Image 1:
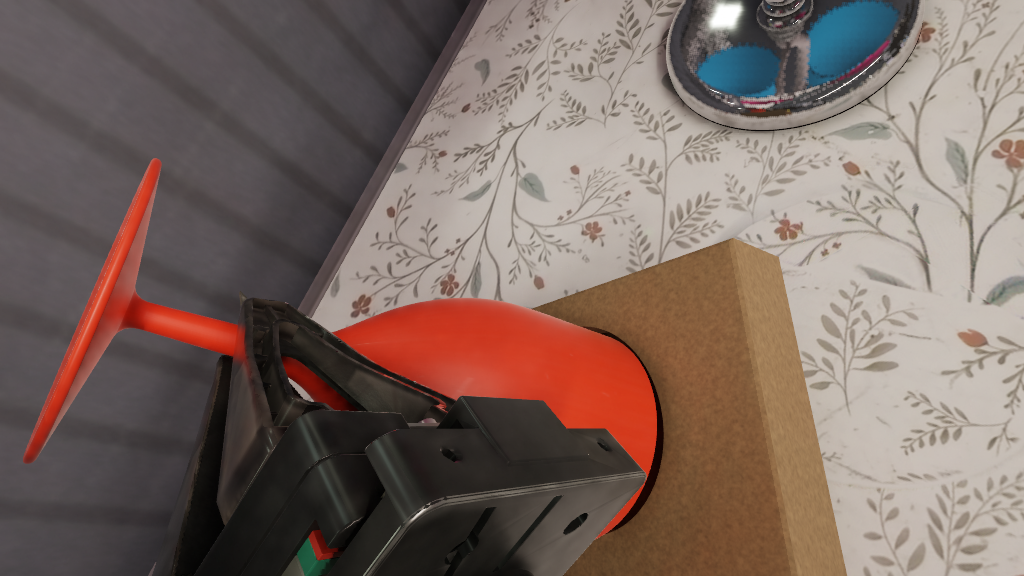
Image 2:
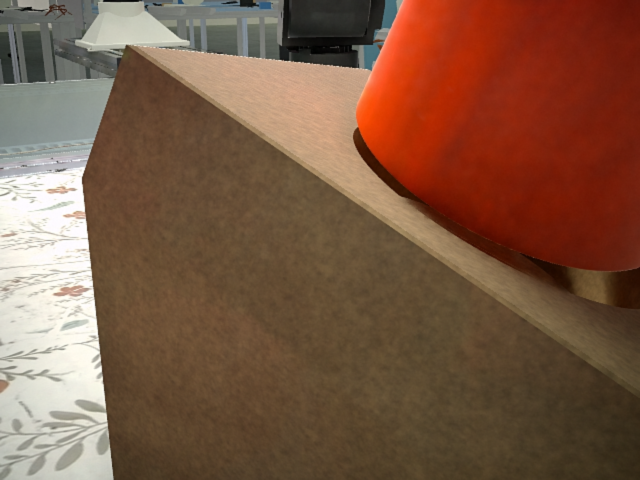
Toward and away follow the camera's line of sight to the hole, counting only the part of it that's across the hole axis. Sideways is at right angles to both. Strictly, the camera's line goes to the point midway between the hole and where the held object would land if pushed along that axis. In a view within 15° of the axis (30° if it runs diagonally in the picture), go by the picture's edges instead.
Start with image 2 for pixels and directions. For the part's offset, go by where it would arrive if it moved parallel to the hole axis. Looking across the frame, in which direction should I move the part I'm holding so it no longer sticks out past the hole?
To the right.

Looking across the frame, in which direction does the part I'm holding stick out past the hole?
To the left.

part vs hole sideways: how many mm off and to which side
4.4 mm, left

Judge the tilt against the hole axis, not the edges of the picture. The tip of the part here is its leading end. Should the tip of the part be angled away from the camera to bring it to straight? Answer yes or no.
no

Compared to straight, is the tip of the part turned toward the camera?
No

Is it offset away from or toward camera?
Away
